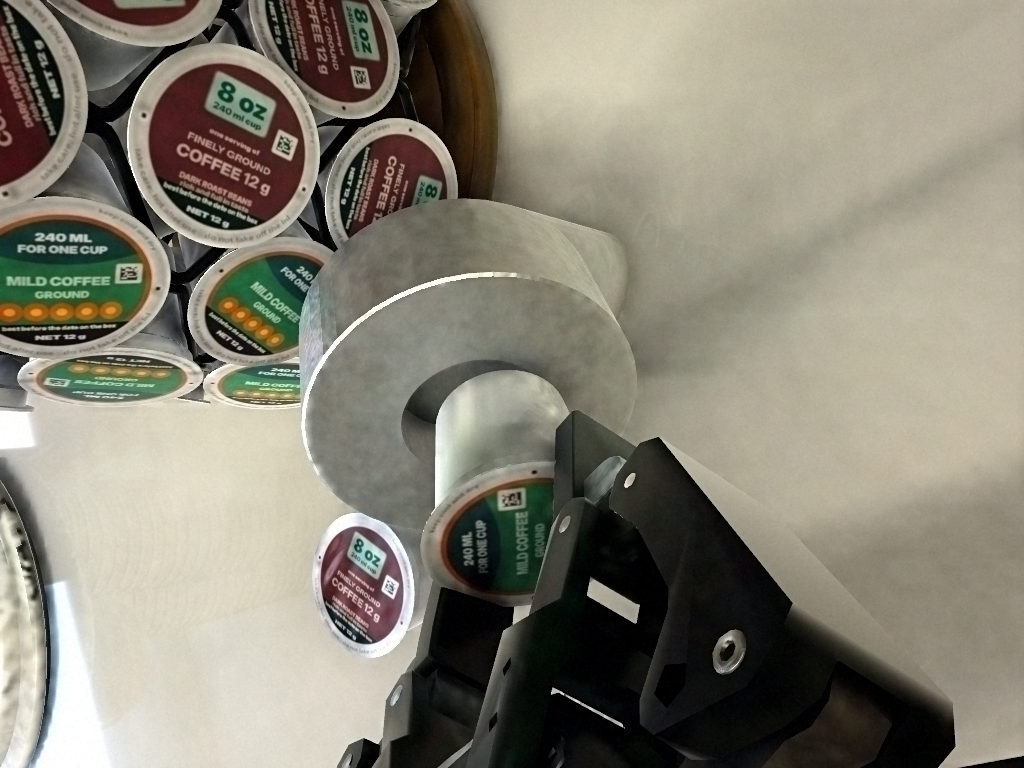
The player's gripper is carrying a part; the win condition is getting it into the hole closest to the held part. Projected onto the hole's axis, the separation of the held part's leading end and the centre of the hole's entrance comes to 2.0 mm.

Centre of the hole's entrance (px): (476, 419)
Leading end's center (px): (500, 417)
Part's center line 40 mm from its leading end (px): (524, 526)
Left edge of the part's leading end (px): (438, 433)
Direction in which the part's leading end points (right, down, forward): [-0.16, -0.62, 0.77]
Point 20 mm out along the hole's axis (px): (489, 469)
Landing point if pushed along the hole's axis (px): (498, 413)
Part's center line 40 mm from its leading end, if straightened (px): (534, 527)
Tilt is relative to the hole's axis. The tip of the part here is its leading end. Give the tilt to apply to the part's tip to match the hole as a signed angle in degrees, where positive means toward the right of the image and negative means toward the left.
-3°
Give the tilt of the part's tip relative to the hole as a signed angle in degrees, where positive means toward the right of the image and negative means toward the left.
+3°
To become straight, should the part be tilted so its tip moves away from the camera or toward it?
It should be tilted so its tip moves toward the camera.
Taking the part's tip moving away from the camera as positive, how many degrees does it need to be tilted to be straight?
-2°
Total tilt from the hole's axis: 4°
